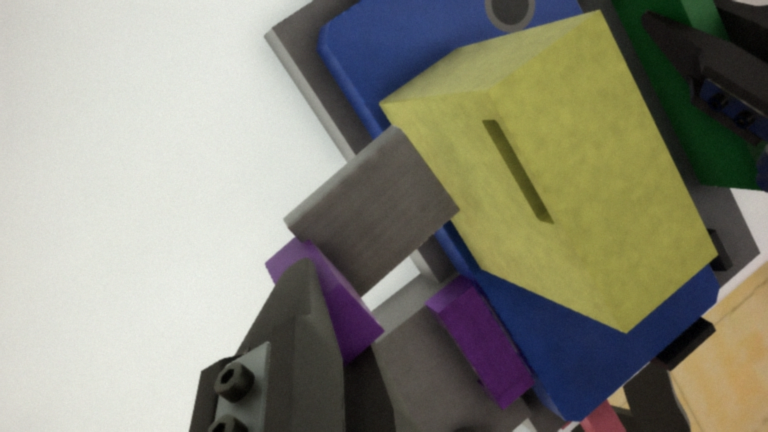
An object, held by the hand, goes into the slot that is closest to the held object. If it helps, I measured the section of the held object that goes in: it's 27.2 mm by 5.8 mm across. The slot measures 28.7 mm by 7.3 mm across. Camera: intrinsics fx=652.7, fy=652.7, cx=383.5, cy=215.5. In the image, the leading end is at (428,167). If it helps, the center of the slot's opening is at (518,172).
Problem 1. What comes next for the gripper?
Swing the object's back end 4° toward the top of the picture and 8° nearer to the camera, pivoting on its leading end. Roll it 11° anticlockwise, as seen from its back end. Shift the object 13.5 mm toward the bottom of the picture and 8.8 mm nearer to the camera. Then guide it straight in.
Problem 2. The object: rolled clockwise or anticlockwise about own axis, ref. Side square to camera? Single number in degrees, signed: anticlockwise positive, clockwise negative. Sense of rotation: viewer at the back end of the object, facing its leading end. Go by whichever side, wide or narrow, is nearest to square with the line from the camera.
-28
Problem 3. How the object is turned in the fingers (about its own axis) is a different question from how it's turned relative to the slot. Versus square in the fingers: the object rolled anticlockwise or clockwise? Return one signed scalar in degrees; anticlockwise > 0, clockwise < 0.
1
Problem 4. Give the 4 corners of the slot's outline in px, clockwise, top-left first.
(480,120), (496,119), (555,224), (538,220)
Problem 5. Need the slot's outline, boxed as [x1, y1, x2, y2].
[480, 119, 555, 224]
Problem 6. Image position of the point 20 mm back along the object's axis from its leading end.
(364,222)
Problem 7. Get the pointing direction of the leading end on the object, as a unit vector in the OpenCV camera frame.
[0.75, -0.66, 0.06]
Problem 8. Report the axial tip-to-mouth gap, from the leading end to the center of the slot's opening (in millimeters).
13.9 mm
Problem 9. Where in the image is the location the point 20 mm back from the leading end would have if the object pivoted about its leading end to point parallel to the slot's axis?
(361,216)
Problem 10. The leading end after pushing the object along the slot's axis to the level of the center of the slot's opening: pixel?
(472,135)
